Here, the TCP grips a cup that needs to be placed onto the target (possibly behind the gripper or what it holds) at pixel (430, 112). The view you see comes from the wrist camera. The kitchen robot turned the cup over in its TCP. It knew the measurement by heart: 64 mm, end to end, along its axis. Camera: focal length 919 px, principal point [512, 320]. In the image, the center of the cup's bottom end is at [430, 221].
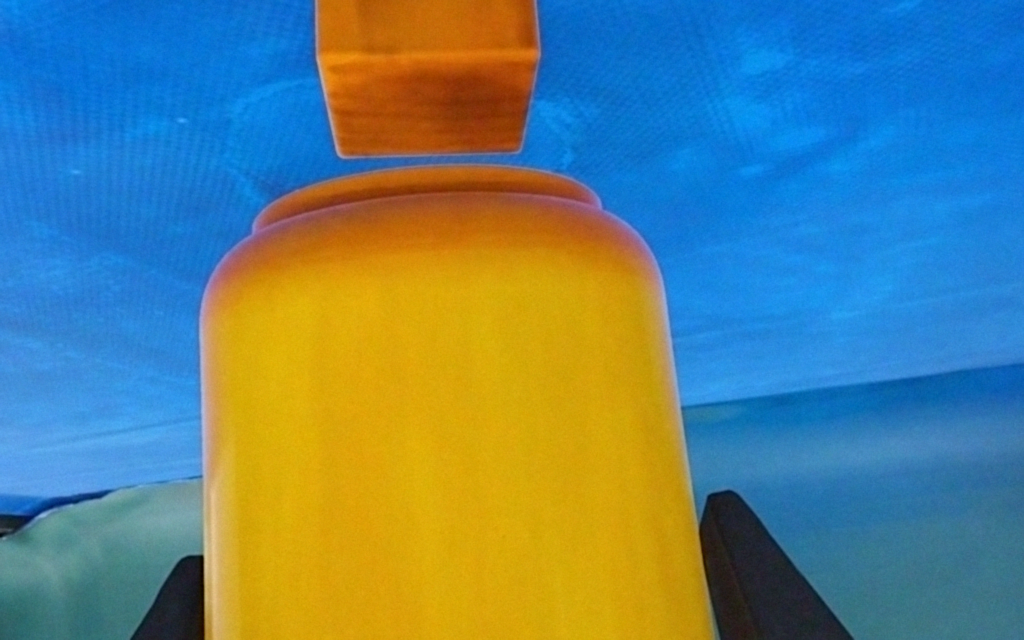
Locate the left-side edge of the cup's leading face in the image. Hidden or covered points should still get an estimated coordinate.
[255, 233]

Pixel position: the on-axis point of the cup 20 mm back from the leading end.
[444, 400]

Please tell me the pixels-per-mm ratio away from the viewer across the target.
4.0

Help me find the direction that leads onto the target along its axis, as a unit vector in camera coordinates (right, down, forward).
[-0.07, -0.96, 0.28]

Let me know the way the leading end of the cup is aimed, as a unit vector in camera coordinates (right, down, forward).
[-0.09, -0.98, 0.16]

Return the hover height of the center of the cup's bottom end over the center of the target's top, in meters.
0.0180

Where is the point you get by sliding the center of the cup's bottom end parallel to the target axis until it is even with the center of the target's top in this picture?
[422, 79]

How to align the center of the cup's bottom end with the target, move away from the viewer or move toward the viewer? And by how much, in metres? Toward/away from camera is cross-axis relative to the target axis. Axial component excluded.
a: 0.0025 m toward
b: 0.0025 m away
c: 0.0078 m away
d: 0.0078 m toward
c

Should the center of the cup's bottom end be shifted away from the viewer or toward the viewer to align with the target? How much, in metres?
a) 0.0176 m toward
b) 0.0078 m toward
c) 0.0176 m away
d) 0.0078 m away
d

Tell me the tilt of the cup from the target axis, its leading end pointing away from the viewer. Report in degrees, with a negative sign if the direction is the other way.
-7

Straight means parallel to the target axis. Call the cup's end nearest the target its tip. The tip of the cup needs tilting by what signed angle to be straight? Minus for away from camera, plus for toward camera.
-7°
